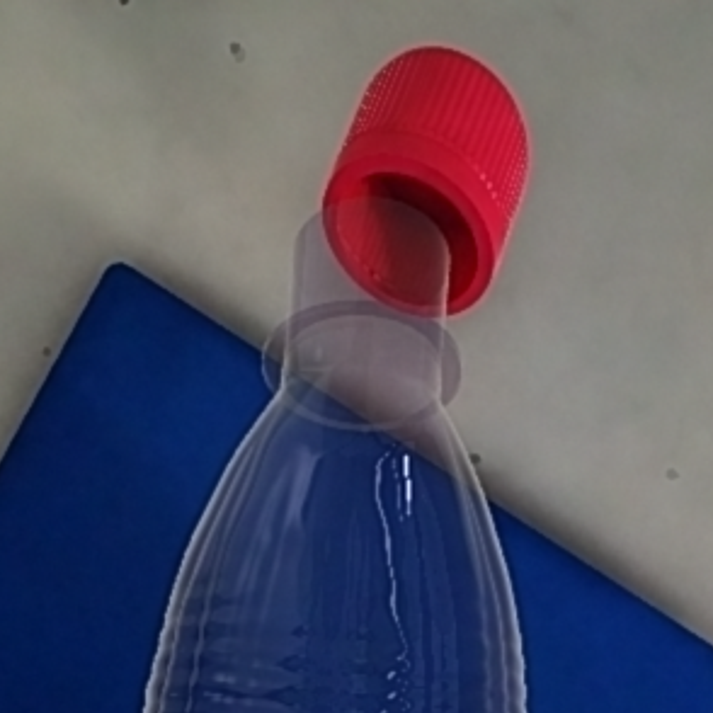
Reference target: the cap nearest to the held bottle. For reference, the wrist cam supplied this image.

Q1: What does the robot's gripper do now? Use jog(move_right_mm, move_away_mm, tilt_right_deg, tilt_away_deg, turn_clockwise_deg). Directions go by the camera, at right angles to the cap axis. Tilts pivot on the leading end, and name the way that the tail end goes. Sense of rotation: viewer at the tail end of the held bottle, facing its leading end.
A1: jog(4.3, 8.2, -17, 4, 0)
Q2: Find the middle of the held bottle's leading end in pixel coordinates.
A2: (369,267)
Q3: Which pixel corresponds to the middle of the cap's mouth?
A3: (406,246)
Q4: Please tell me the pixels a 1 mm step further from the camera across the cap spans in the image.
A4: 4.5
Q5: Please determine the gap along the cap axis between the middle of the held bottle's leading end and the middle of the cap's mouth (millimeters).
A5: 12
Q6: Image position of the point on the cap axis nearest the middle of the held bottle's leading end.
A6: (381,312)
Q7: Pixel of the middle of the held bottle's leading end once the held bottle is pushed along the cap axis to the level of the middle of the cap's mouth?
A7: (397,195)
